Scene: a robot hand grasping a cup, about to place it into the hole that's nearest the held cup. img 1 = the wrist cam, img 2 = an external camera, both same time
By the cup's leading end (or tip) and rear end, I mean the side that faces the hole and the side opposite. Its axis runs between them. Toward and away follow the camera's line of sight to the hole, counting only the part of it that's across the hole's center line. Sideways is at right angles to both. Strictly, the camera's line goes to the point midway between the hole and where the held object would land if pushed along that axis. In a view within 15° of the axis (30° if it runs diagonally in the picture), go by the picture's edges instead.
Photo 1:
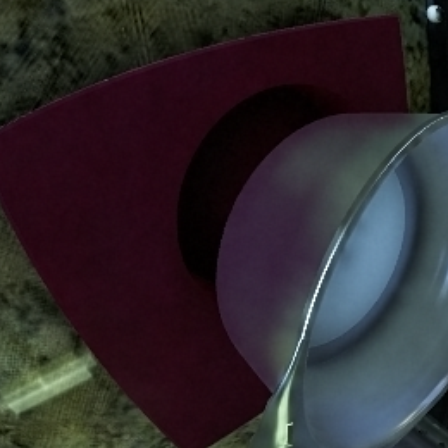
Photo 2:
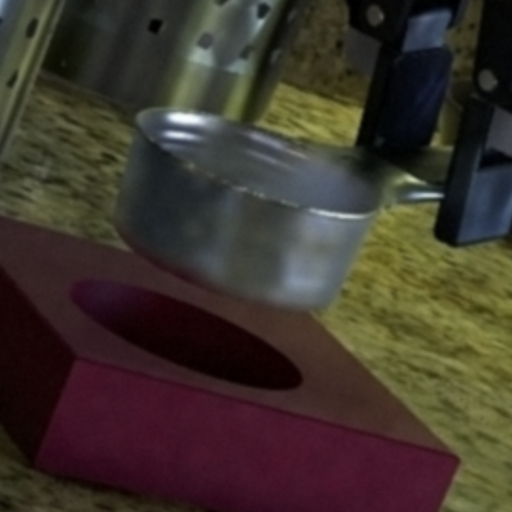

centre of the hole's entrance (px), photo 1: (296, 208)
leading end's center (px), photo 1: (336, 251)
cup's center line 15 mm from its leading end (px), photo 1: (394, 279)
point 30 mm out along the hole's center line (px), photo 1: (392, 258)
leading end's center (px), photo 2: (222, 263)
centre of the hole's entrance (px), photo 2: (185, 333)
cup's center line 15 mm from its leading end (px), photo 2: (244, 203)
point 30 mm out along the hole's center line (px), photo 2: (234, 214)
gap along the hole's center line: 17.5 mm
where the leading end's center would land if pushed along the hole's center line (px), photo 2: (194, 333)
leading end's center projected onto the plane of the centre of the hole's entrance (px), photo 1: (287, 223)

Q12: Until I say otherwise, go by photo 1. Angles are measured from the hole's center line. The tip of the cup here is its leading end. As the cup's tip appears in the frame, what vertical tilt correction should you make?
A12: Tip tilted up

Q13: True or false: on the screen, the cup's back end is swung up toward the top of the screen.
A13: True

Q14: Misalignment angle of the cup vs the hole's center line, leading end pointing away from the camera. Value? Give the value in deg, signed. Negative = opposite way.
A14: -1
